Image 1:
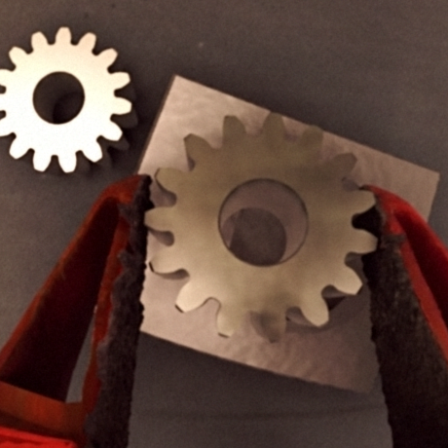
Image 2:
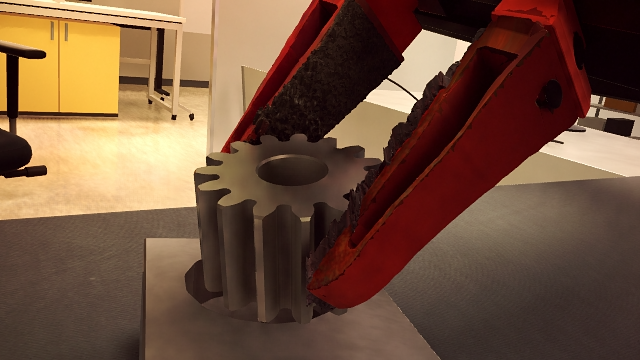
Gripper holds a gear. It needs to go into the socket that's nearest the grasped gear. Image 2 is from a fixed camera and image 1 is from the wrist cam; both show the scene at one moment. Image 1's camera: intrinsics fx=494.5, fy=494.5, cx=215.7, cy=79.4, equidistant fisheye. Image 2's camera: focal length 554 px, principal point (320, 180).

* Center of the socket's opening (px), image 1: (312, 252)
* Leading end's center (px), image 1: (252, 240)
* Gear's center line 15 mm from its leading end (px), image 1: (258, 230)
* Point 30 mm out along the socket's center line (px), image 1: (355, 265)
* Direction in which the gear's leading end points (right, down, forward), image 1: [-0.01, 0.44, 0.90]
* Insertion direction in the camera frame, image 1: [-0.09, 0.25, 0.96]
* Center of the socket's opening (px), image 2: (265, 281)
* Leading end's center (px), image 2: (292, 265)
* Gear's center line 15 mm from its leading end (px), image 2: (292, 210)
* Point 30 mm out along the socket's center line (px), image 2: (276, 177)
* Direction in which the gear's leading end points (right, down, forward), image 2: [-0.02, 0.89, 0.45]
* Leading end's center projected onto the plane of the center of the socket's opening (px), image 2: (286, 316)
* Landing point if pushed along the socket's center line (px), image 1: (243, 237)

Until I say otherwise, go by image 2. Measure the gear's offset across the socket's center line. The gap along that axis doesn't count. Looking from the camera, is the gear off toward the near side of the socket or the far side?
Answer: Near side

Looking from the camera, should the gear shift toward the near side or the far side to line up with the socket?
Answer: Far side

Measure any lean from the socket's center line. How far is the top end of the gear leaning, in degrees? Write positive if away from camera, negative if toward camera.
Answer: -11°

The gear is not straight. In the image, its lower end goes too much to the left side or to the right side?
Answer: right

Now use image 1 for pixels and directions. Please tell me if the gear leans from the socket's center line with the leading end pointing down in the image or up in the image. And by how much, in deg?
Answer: Down, 11°
